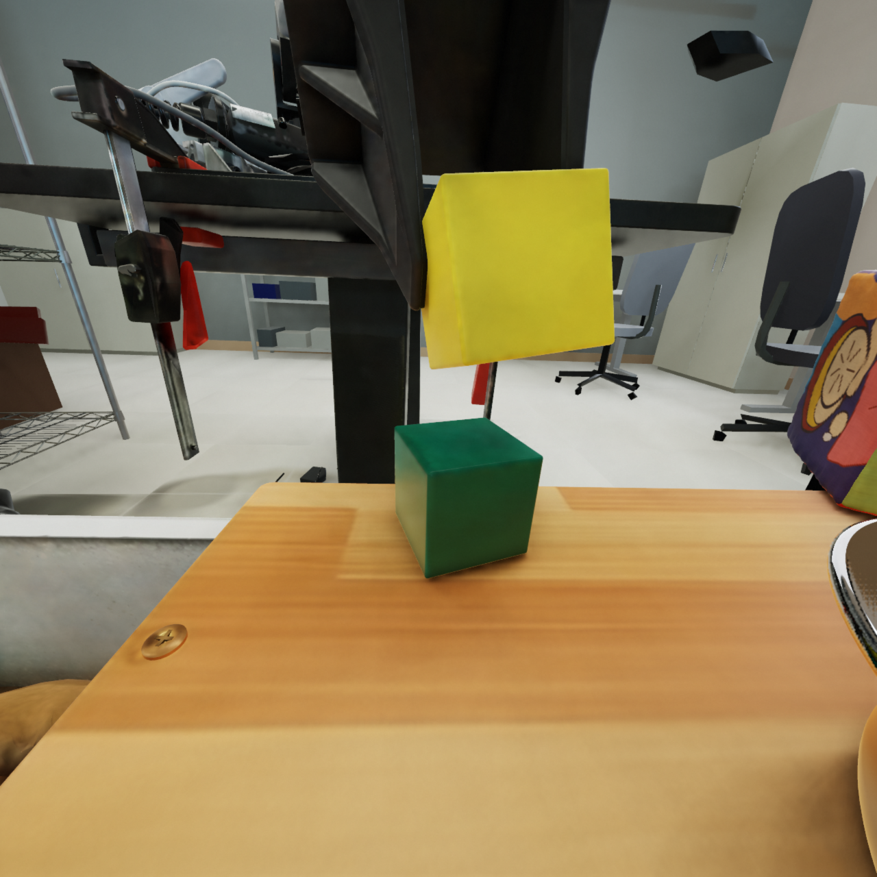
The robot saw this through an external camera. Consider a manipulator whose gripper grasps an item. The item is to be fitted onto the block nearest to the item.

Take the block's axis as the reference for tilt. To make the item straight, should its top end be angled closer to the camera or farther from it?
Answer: It should be angled closer to the camera.
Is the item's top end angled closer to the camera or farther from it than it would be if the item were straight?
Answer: It's angled farther from the camera.
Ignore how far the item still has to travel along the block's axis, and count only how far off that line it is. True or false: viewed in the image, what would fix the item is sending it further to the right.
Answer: False
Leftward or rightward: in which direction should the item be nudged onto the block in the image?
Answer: Leftward
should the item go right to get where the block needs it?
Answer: no
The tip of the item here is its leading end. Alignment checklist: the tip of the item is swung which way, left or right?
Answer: right
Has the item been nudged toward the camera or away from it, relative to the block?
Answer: Toward it
